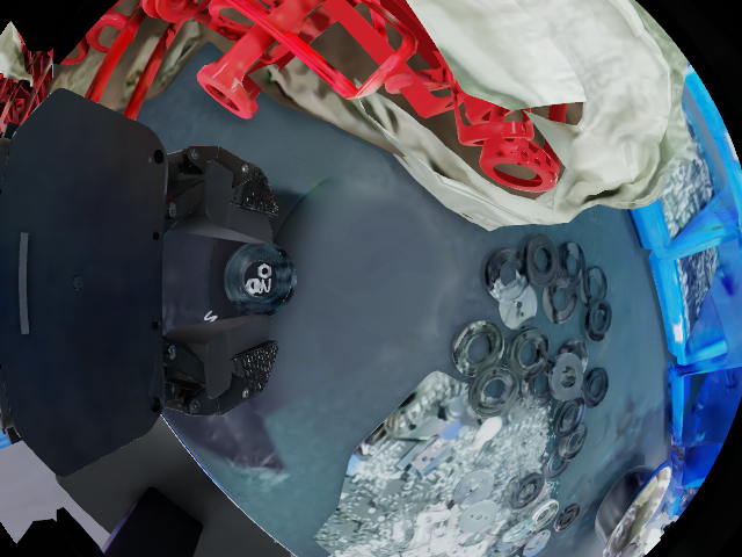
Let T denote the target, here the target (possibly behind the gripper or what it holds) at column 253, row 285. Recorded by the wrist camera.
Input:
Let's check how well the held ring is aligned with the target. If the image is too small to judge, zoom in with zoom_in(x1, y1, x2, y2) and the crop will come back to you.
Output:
zoom_in(180, 220, 300, 340)
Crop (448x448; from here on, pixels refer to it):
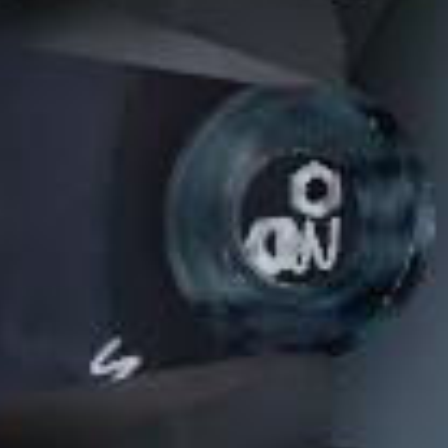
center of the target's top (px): (272, 242)
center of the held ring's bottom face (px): (301, 219)
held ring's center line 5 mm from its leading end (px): (295, 218)
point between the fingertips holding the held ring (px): (329, 218)
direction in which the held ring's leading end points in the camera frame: [-0.13, 0.02, 0.99]
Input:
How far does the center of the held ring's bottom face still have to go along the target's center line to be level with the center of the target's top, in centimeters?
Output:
Hard to tell from nearly end-on: probably 0.00 to 1.00 cm. A side view would settle it.
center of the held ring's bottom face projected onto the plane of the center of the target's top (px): (304, 219)
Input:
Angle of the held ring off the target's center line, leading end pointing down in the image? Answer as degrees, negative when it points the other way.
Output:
0
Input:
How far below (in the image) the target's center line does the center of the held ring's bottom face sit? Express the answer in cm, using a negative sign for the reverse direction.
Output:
-0.40
